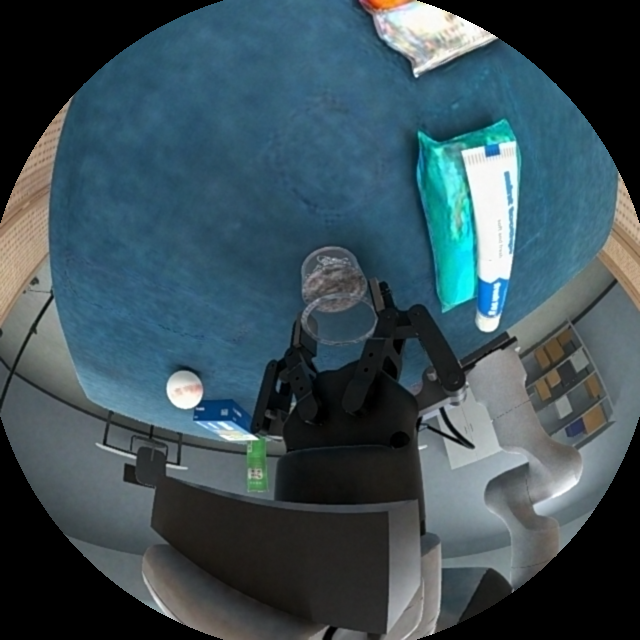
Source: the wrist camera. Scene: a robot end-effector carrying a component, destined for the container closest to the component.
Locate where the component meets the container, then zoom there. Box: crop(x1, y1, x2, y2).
crop(280, 220, 410, 350)
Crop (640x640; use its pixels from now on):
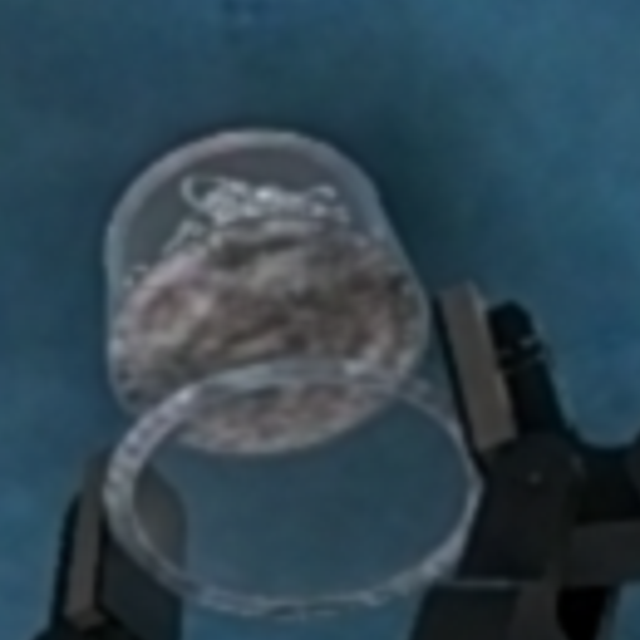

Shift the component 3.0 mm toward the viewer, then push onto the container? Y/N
No. That move goes the wrong way. Tilt the component's rear end 6 degrees to the right, pivoting on its leading end. Move the component 3.0 mm away from the viewer. Then push it straight on.
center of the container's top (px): (269, 346)
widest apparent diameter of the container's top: 325 px
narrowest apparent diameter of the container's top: 236 px
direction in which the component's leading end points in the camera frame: [0.00, -0.76, 0.65]
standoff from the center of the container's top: 33.7 mm
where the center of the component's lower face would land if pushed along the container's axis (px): (268, 334)
